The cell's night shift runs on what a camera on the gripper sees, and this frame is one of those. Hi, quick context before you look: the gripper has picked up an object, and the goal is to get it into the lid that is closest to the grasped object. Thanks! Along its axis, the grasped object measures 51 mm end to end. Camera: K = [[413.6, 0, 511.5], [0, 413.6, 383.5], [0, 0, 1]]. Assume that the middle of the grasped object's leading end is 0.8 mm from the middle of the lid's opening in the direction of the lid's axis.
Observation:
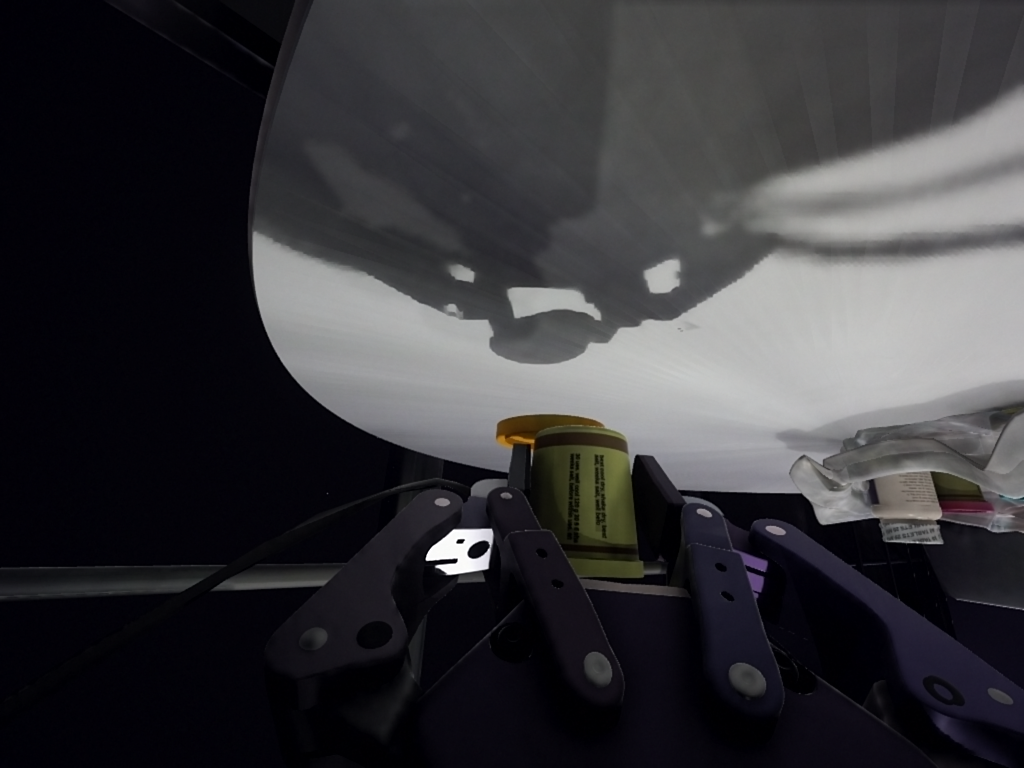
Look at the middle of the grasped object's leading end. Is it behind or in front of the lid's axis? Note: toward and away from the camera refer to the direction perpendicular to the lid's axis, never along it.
In front

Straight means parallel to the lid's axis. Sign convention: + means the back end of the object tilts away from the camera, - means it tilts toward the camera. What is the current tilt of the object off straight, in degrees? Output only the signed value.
-2

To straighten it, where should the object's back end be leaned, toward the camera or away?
It should be leaned away from the camera.

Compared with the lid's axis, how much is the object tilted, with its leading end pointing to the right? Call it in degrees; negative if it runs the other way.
0
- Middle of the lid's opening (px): (550, 443)
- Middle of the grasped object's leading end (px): (580, 436)
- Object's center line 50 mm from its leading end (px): (579, 568)
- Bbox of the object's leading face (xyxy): [535, 424, 627, 446]
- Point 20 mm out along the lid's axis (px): (549, 487)
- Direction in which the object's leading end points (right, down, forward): [0.07, -0.93, 0.36]
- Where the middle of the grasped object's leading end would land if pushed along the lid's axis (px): (580, 434)
